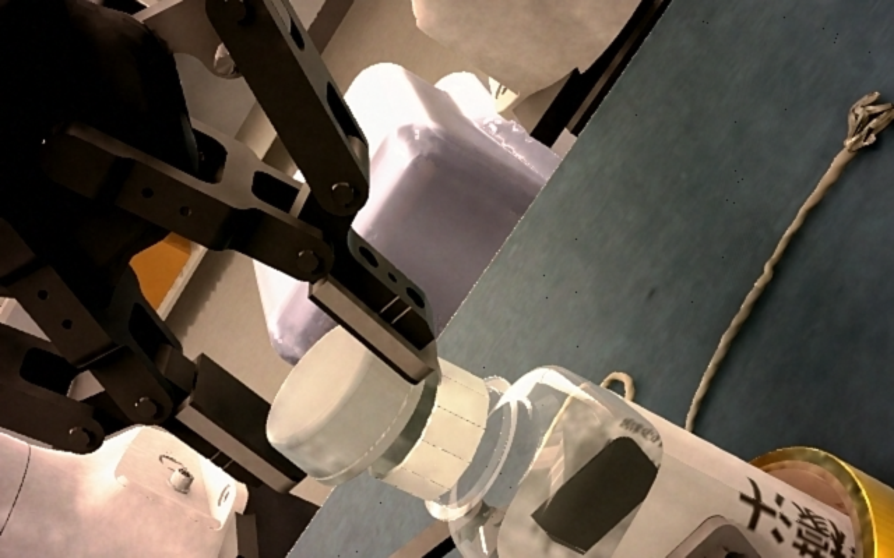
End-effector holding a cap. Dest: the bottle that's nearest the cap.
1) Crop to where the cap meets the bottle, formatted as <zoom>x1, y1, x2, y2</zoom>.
<zoom>230, 268, 520, 558</zoom>
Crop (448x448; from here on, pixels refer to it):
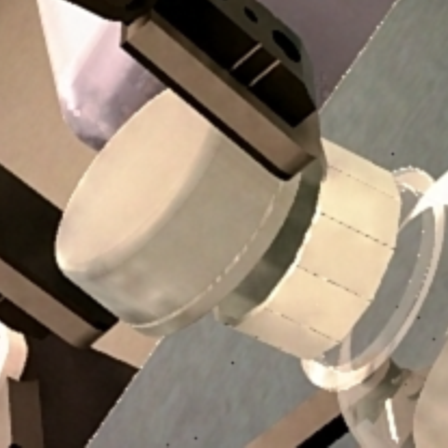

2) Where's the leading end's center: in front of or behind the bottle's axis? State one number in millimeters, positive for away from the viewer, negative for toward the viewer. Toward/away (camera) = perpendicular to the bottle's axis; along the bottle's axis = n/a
4.4

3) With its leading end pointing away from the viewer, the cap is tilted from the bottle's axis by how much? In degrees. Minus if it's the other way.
2

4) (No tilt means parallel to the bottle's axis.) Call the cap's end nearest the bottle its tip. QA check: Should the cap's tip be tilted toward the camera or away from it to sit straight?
The tip should be tilted 2° toward the camera.

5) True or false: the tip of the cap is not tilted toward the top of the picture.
True

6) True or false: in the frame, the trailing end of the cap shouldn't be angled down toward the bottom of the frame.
False
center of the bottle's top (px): (266, 228)
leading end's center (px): (215, 234)
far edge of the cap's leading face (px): (173, 213)
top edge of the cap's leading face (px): (288, 136)
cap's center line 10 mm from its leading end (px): (171, 199)
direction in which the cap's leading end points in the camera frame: [0.70, 0.61, 0.37]
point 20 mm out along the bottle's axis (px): (163, 178)
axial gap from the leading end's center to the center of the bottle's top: 5.9 mm
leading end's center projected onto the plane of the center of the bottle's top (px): (245, 248)
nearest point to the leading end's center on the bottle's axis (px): (236, 213)
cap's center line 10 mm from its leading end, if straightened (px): (164, 210)
